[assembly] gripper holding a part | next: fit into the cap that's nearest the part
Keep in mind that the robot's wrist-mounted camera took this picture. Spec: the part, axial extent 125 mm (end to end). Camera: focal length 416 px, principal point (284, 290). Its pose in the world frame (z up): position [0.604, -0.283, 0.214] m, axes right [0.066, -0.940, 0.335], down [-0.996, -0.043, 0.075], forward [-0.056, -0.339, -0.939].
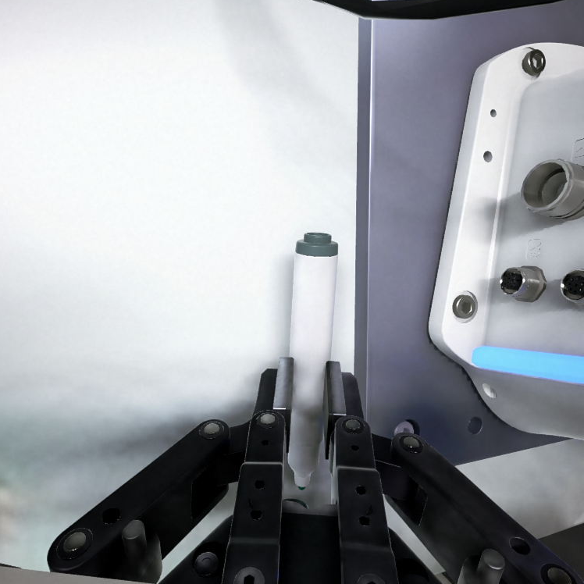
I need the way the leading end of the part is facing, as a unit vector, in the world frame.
[-0.98, -0.09, -0.19]

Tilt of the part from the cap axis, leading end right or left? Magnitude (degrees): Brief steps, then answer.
Leading end at (301, 489)
50 mm back along its center line: (307, 398)
If it were straight, that would be at (299, 389)
The difference has a component of 7.4 px right
At about 2.13 px/mm, that's 7.4 / 2.13 = 3.5 mm
Its rear end leans asin(3.5 / 50) = 4° that way, so its leading end points left
Answer: 4° left

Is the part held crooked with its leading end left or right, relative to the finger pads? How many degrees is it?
1° left

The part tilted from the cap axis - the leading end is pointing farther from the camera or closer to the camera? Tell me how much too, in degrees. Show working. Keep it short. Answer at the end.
If it were straight, the part would be seen about 60° from end-on
It's seen about 49° from end-on
Its rear end leans 60 - 49 = 11° closer to the camera, so its leading end points farther from the camera
Answer: 11° farther

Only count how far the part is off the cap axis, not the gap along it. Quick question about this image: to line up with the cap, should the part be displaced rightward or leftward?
It should be displaced leftward.

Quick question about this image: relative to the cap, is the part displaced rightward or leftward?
It's displaced rightward.

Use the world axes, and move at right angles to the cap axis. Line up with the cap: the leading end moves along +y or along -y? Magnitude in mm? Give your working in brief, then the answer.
Move right ≈ -5.3 mm, along [0.09, -0.93, 0.35]
Move farther from the camera ≈ 0.2 mm, along [0.03, -0.35, -0.94]
y: -5.3 × -0.93 + 0.2 × -0.35 = 4.9 mm
Answer: 4.9 mm +y

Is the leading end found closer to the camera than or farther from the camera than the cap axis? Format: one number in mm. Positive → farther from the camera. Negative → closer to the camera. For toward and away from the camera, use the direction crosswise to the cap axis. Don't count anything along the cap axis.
-0.2

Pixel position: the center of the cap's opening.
(291, 508)

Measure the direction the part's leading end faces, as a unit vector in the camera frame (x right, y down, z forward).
[-0.04, 0.96, 0.27]

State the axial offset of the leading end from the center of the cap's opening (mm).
9.9

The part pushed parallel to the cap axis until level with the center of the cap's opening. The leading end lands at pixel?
(301, 508)
